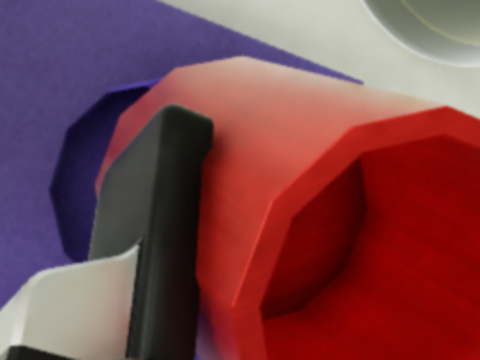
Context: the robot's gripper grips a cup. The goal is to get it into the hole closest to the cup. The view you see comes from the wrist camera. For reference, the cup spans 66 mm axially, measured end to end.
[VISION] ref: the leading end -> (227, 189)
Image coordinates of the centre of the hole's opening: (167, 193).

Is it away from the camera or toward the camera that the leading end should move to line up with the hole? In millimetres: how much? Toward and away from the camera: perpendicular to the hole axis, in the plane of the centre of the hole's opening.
0 mm
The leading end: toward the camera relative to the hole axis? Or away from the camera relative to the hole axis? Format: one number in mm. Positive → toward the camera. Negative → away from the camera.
0
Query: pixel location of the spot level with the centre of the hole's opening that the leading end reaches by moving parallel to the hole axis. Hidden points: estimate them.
(168, 192)
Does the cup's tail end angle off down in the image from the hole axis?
yes
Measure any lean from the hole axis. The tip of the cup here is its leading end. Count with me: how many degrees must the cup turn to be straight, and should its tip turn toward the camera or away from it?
3 degrees, toward the camera.
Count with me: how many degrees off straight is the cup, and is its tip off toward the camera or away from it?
3 degrees, away from the camera.
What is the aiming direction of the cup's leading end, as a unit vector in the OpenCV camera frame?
[-0.40, -0.18, 0.90]
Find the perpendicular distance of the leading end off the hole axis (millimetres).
0 mm
